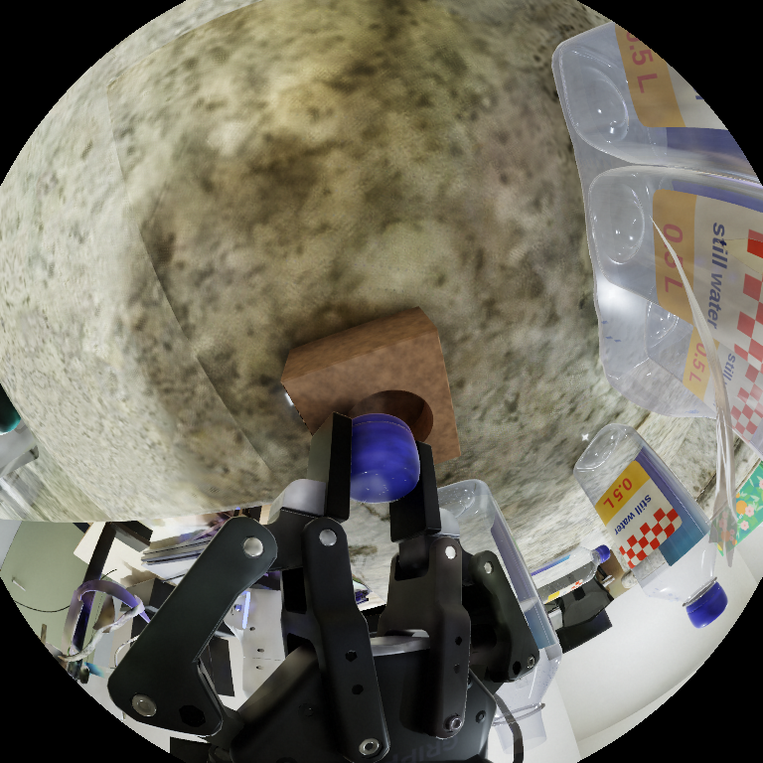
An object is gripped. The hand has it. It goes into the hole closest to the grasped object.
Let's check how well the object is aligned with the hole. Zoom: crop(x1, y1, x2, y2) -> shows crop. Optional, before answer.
crop(250, 350, 470, 570)
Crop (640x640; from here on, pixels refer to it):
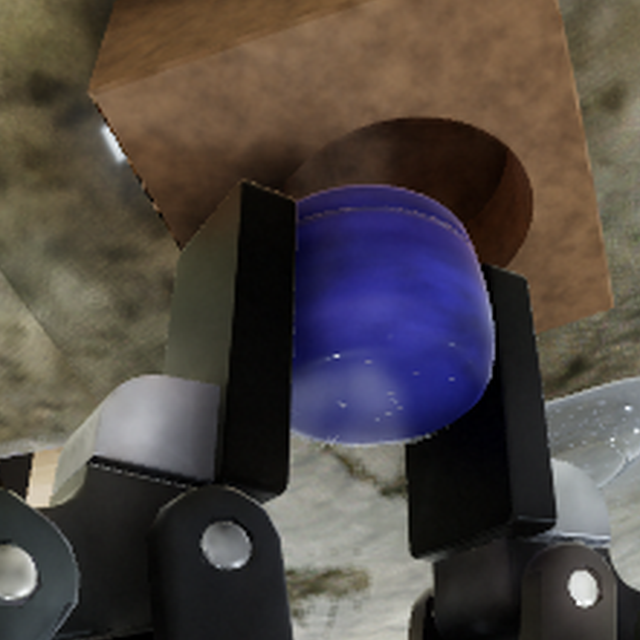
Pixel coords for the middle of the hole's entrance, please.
[405, 225]
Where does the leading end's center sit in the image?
[360, 252]
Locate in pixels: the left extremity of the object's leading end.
[254, 266]
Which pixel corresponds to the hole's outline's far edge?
[421, 313]
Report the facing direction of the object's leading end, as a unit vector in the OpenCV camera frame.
[-0.08, -0.65, 0.76]
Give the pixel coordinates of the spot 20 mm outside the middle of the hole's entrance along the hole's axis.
[431, 330]
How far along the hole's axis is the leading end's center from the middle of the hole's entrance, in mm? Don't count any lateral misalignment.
4.3 mm
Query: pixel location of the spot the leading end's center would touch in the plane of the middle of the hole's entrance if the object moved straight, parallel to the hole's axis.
[356, 232]
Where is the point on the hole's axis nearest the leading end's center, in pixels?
[410, 245]
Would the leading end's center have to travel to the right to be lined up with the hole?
Yes
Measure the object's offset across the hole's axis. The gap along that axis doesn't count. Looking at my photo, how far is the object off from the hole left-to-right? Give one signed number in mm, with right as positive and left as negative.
-6.8 mm
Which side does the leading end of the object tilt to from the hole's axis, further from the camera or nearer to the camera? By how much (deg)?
Nearer, 8°
